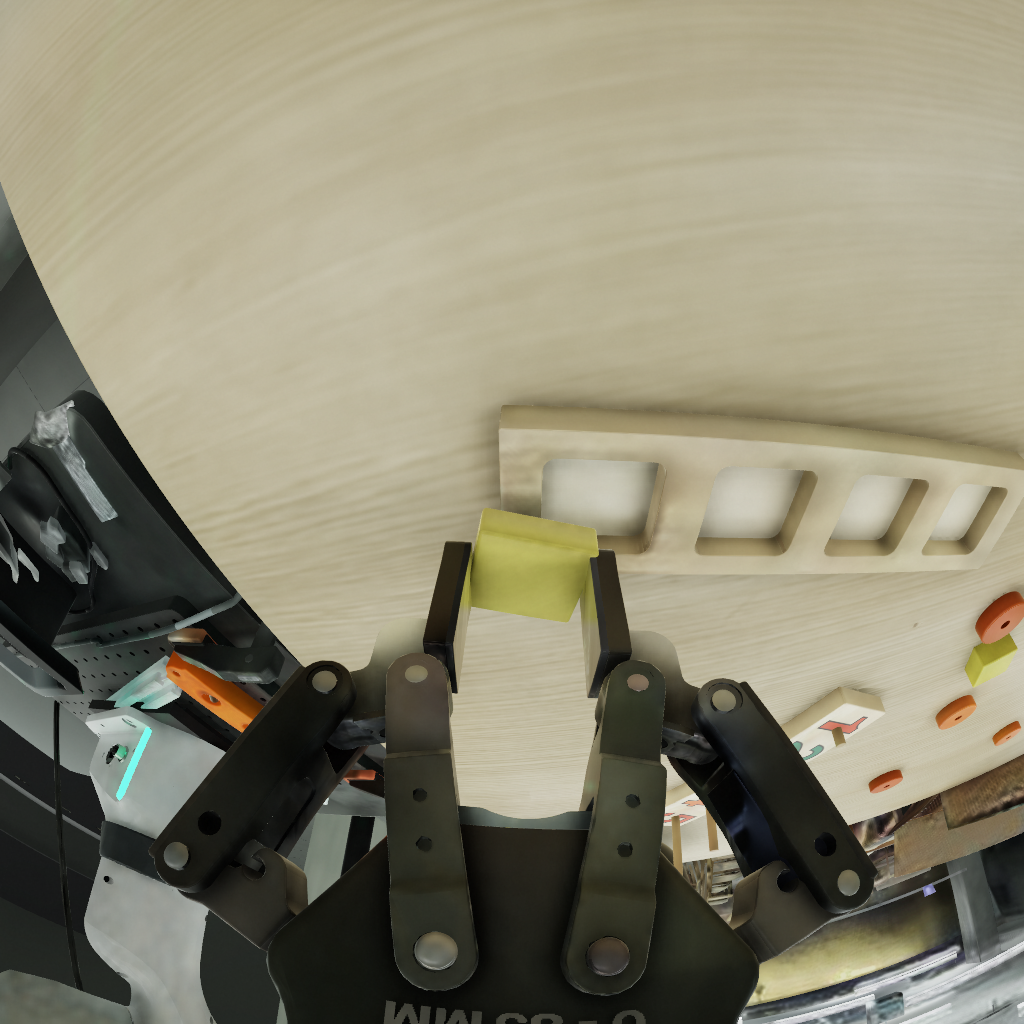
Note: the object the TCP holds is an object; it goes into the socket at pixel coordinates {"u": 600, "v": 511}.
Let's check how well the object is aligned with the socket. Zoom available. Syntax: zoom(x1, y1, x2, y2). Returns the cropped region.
zoom(290, 300, 710, 720)
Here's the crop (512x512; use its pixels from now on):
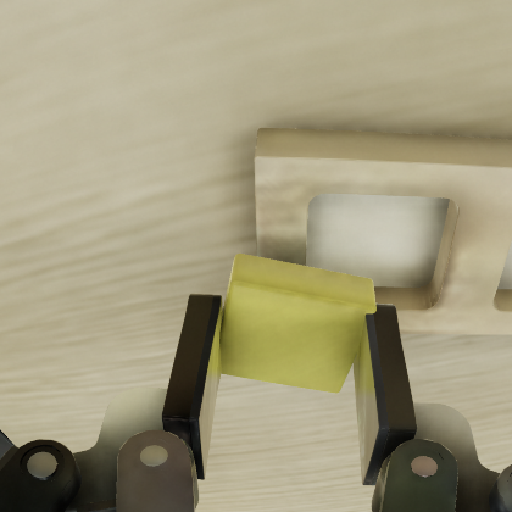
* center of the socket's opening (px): (378,257)
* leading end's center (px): (291,310)
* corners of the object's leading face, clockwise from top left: (235,250), (374,276), (338,362), (215,341)
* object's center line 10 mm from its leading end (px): (290,341)
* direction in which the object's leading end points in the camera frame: [0.05, -0.62, 0.78]
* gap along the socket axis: 11.7 mm
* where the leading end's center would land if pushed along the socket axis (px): (292,278)
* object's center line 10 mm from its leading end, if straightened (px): (290,342)
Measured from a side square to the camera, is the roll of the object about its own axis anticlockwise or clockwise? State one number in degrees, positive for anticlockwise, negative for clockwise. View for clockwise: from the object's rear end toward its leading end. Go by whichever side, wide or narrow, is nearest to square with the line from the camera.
-12
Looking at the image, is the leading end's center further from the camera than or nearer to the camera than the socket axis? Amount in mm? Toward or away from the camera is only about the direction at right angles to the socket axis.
5.2 mm further
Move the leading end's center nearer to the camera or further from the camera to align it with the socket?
nearer
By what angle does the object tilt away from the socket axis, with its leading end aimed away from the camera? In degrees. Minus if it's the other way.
1
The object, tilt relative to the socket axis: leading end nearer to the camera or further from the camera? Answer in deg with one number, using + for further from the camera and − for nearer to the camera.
1
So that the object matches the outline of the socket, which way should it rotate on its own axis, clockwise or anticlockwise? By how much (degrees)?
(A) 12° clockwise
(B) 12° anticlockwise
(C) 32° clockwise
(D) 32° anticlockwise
B
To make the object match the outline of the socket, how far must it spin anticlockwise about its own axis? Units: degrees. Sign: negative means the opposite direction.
12
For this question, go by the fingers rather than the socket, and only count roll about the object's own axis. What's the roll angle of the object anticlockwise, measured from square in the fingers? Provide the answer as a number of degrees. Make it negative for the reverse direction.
-10
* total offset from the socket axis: 22.2 mm
